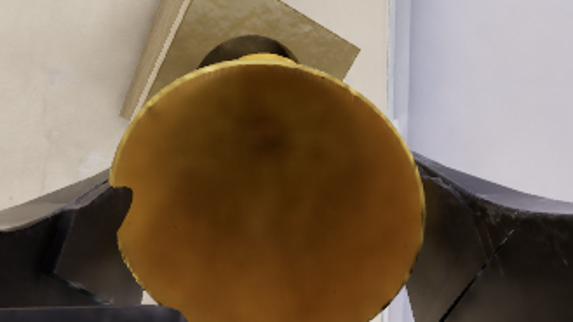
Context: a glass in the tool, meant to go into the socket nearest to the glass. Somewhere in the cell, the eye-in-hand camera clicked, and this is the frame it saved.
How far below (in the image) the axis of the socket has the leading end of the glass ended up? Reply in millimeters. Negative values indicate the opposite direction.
+8.3

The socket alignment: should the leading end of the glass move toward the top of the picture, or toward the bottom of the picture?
Up

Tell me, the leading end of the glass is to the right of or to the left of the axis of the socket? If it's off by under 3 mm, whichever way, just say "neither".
Right

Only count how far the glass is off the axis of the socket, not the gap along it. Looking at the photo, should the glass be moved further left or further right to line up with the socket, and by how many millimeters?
Further left, 5.6 mm

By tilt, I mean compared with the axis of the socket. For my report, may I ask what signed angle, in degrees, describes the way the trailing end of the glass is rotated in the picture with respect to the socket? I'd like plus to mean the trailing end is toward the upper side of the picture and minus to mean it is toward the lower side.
+7.6°

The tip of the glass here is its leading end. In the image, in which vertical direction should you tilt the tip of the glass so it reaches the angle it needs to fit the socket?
Up

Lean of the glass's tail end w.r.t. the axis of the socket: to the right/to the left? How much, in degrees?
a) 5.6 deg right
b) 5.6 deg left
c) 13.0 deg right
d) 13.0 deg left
d
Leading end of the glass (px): [263, 113]
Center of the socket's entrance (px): [250, 96]
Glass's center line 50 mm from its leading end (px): [264, 128]
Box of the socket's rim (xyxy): [190, 35, 306, 151]
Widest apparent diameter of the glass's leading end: 116 px
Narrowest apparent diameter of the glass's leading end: 114 px
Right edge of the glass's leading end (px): [321, 110]
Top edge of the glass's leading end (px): [263, 53]
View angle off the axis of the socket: 19.2 deg
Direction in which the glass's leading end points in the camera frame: [-0.03, -0.26, 0.97]

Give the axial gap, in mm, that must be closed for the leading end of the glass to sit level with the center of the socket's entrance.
Can't tell exactly at this size: probably 0 to 22 mm. A closer look would settle it.
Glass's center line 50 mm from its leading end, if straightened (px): [285, 139]
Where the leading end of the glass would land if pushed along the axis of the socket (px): [259, 107]
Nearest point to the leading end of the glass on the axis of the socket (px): [254, 101]
